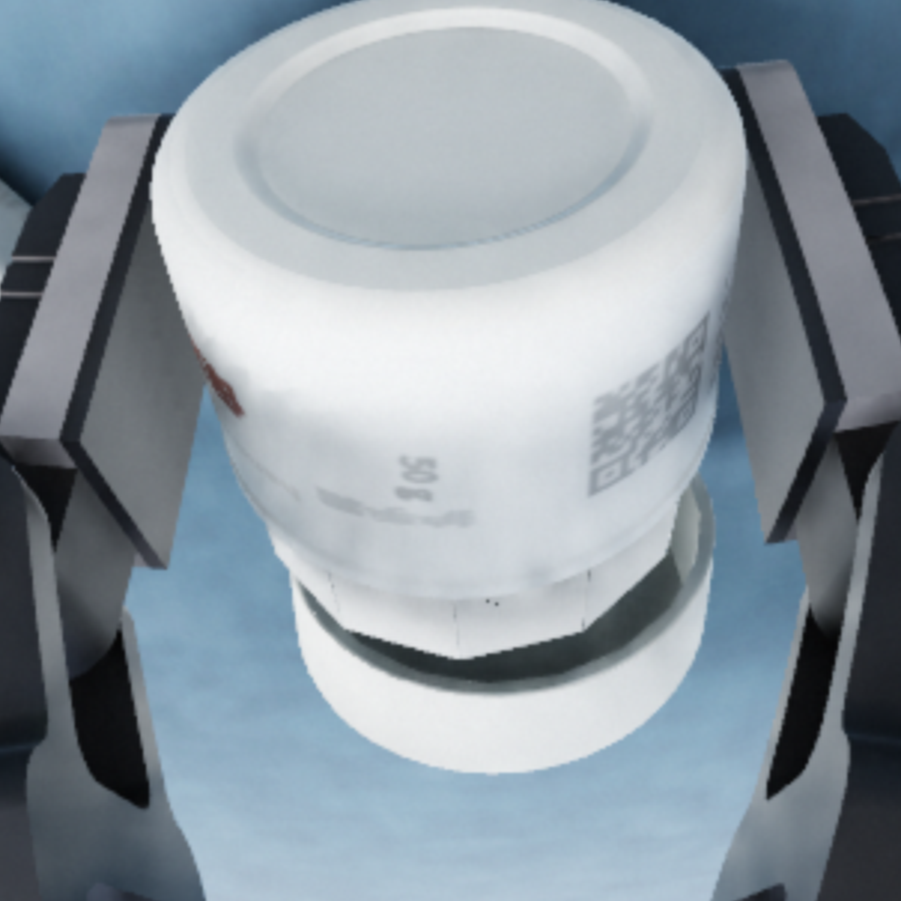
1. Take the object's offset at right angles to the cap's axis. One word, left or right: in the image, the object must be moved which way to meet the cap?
right
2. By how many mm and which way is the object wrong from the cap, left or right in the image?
2.9 mm left
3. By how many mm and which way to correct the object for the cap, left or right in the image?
2.9 mm right
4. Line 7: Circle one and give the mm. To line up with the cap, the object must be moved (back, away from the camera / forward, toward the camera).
Back, away from the camera, 3.9 mm
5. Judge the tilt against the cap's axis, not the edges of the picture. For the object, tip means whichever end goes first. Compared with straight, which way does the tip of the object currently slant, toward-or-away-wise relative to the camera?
Away from the camera
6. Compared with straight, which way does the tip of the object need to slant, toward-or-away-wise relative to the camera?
Toward the camera
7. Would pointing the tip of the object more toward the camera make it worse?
No
